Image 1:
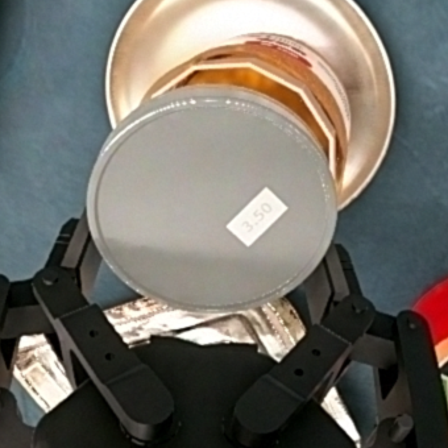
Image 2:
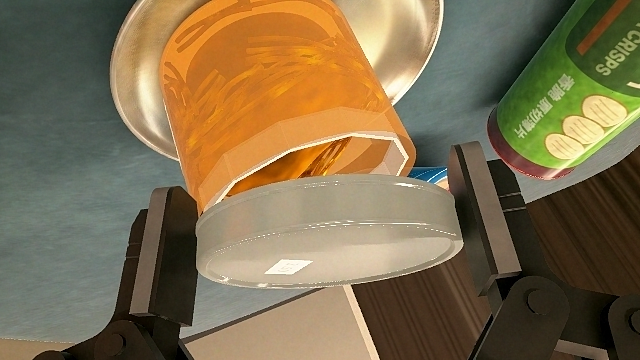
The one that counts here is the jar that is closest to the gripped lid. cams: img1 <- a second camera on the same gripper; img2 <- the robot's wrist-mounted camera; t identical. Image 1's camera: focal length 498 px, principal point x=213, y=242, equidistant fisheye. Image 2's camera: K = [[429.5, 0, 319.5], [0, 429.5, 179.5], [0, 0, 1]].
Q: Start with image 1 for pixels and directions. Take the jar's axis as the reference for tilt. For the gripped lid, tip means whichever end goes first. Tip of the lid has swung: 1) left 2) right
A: 1
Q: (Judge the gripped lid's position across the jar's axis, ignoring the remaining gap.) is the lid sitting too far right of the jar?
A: no
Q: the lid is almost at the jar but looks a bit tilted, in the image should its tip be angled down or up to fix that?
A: its tip should be angled down.
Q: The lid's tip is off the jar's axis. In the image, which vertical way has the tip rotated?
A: Up
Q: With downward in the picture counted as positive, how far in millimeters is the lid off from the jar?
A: +7.8 mm
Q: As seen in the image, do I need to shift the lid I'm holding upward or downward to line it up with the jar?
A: upward
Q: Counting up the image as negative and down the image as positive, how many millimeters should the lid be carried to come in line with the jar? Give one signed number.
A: -7.8 mm
